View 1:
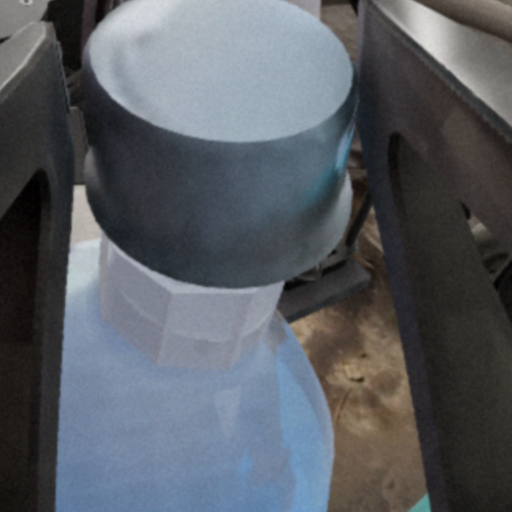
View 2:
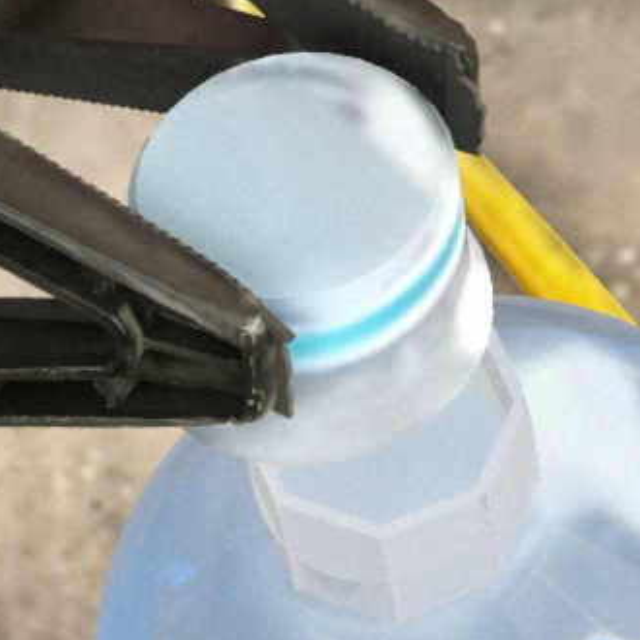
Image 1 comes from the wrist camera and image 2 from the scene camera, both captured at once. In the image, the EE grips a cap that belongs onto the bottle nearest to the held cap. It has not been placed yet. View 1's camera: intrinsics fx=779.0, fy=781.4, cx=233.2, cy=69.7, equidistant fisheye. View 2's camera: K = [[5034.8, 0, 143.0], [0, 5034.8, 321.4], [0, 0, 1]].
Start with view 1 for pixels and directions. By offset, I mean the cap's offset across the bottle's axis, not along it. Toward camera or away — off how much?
6 mm toward the camera.
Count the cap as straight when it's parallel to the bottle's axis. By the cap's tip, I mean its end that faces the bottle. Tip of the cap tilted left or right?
Right
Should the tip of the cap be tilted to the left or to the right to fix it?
The tip should be tilted to the left.
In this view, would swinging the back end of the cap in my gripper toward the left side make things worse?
Yes
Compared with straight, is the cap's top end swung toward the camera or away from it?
The top end is swung toward the camera.
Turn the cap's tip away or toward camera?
toward
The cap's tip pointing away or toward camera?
away
